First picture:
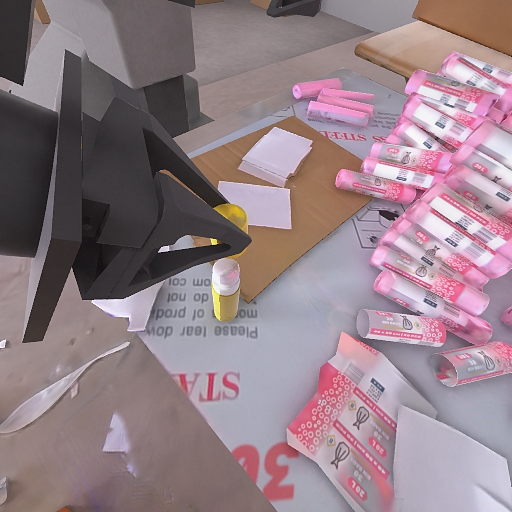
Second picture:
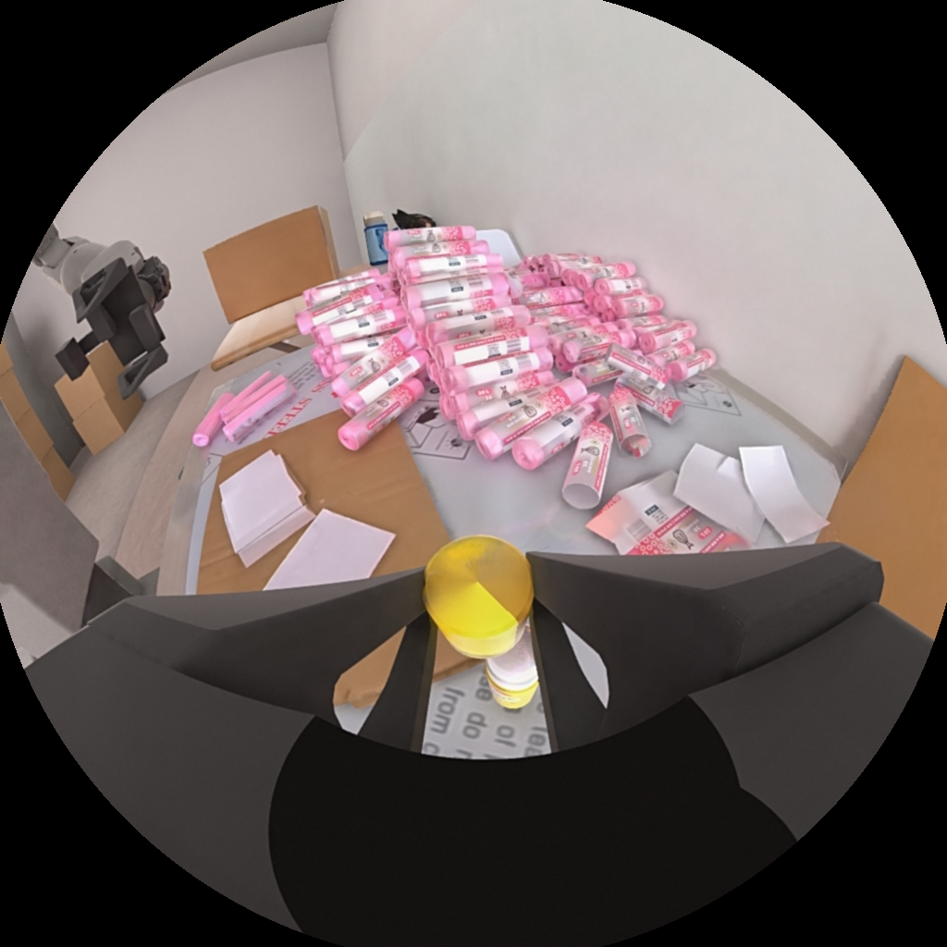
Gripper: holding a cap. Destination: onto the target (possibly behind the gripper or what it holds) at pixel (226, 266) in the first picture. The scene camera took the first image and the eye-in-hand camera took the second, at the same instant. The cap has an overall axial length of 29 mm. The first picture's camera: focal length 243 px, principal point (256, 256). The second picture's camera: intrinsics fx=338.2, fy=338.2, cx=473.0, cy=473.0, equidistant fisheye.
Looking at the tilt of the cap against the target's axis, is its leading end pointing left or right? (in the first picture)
right
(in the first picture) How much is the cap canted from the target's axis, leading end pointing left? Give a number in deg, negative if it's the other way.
-4.4
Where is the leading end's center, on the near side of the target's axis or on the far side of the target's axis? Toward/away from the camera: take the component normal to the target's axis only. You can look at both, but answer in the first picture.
far side
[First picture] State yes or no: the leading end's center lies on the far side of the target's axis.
yes
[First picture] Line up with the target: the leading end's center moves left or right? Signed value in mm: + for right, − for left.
-2.3
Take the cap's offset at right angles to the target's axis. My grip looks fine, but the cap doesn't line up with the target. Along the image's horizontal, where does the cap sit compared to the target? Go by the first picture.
To the right of it.
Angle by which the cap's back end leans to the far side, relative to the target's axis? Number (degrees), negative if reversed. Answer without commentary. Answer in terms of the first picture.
-2.8
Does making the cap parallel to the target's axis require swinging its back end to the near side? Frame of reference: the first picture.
no
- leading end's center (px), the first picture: (230, 243)
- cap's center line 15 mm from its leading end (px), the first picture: (228, 231)
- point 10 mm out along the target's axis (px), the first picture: (226, 259)
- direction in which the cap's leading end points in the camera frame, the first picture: [-0.03, 0.50, 0.87]
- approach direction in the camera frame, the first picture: [-0.11, 0.54, 0.84]
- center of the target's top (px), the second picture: (515, 646)
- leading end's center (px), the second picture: (483, 617)
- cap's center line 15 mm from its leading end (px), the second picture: (480, 601)
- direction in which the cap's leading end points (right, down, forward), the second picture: [0.07, 0.65, 0.76]
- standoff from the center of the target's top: 15.1 mm
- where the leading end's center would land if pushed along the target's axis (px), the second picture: (486, 632)
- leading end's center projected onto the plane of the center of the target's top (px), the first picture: (229, 254)
